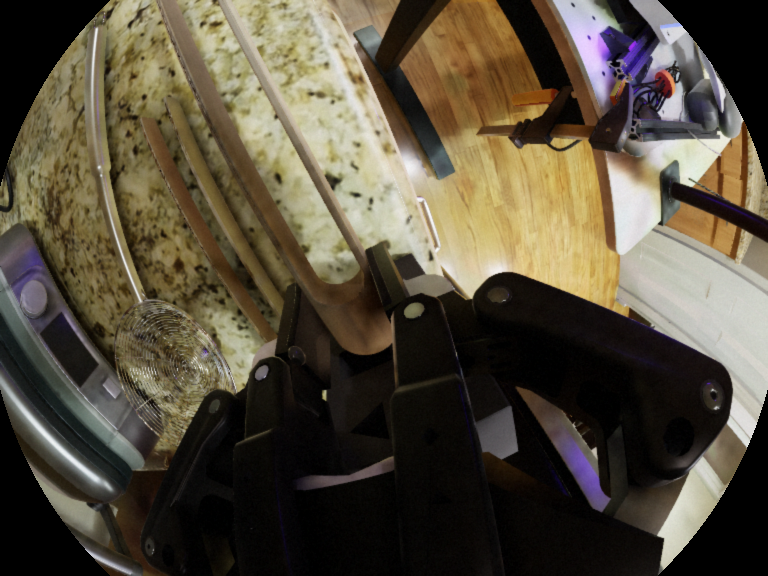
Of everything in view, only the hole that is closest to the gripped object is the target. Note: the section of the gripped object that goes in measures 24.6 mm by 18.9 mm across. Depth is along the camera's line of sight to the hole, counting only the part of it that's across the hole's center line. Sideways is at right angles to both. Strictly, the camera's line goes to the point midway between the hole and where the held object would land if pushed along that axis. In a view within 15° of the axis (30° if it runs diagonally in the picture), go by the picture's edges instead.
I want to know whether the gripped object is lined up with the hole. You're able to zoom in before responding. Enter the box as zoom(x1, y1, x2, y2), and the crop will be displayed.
zoom(210, 150, 480, 420)
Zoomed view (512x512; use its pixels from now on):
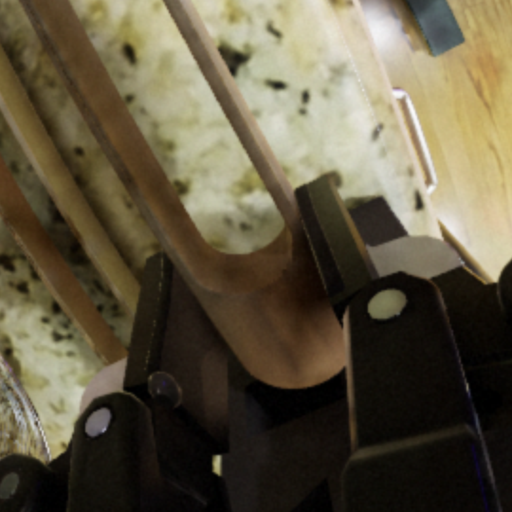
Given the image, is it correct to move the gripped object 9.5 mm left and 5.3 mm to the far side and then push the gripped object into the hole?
Yes. It's already straight, so go ahead.
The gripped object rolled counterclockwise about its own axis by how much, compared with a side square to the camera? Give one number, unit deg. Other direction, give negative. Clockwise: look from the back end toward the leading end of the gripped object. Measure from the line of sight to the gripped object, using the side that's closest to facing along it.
-13
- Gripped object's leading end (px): (317, 358)
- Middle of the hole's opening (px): (291, 391)
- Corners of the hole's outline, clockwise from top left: (245, 385), (332, 345), (345, 397), (246, 439)
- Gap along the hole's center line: 7.7 mm
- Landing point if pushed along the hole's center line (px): (331, 380)
